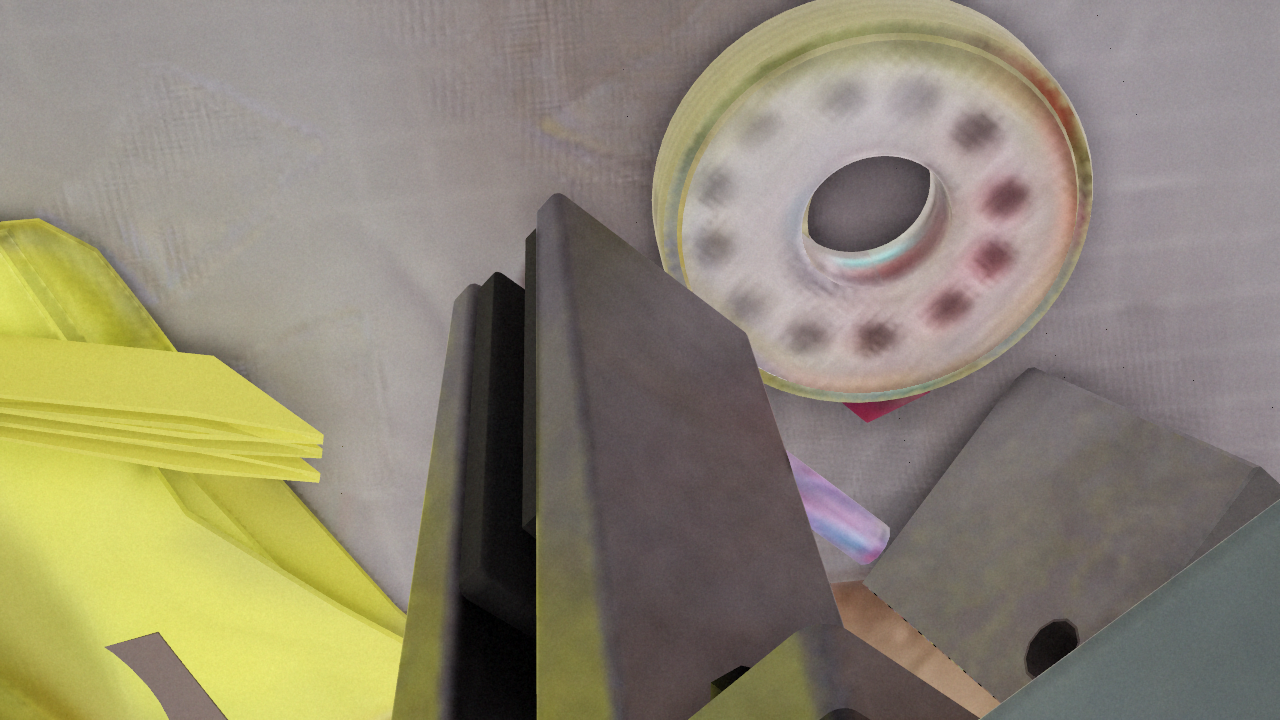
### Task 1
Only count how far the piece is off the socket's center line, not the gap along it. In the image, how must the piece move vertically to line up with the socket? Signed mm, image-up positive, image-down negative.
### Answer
+3 mm
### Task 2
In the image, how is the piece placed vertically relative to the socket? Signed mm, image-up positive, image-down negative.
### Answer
-3 mm
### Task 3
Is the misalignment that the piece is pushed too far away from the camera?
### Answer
Yes
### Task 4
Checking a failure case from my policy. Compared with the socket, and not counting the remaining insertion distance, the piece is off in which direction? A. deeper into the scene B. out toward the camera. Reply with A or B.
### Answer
A
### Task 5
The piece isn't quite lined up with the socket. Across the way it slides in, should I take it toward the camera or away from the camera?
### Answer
toward
